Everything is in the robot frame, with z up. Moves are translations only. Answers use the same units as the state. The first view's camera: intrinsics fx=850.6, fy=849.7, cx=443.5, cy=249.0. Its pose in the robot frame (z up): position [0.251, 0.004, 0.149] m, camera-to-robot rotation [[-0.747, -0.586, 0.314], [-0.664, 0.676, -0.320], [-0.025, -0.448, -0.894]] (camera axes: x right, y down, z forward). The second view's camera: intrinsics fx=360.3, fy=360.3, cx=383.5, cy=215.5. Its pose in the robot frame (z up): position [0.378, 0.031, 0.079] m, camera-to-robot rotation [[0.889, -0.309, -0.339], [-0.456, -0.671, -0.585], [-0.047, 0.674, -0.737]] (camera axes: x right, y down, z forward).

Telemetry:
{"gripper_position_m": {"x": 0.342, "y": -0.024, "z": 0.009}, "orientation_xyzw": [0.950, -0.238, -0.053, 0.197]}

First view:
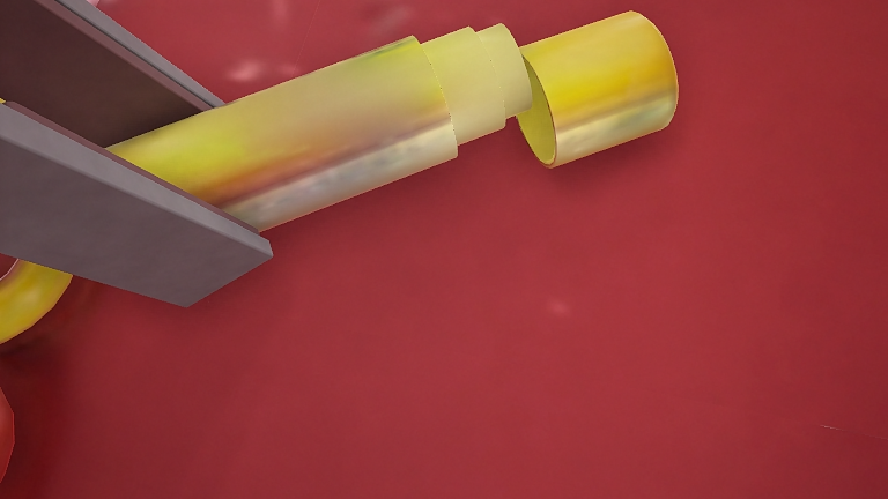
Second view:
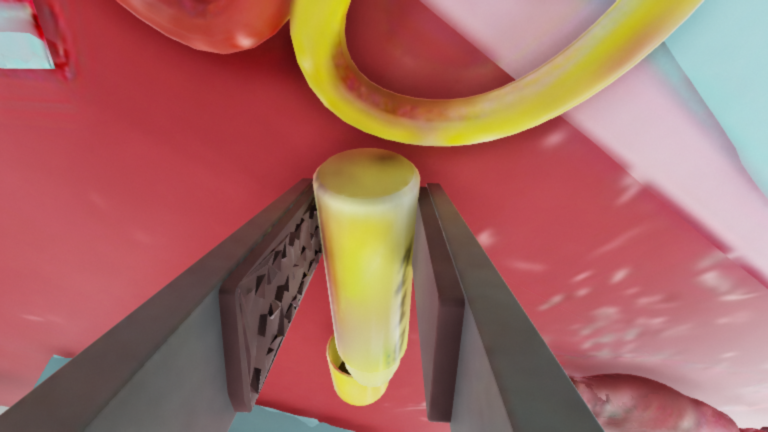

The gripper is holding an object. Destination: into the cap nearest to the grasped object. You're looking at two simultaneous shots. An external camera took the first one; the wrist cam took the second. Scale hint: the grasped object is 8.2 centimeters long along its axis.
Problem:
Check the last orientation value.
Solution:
[0.950, -0.238, -0.053, 0.197]

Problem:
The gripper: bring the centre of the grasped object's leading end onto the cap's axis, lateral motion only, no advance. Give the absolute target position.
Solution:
{"x": 0.337, "y": -0.021, "z": 0.002}
